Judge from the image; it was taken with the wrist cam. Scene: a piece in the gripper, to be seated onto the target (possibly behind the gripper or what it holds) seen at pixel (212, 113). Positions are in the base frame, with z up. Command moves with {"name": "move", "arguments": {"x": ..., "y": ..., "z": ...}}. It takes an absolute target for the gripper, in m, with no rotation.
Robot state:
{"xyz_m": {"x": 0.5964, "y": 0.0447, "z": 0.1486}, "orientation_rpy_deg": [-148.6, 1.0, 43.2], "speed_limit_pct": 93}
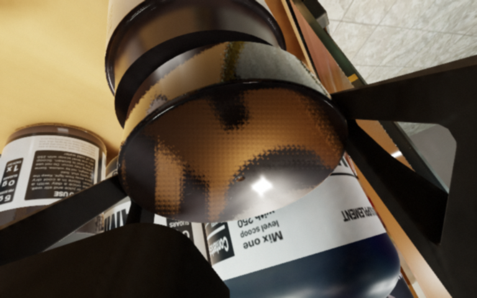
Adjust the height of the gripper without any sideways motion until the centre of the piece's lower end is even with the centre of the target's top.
{"name": "move", "arguments": {"x": 0.5964, "y": 0.0447, "z": 0.1367}}
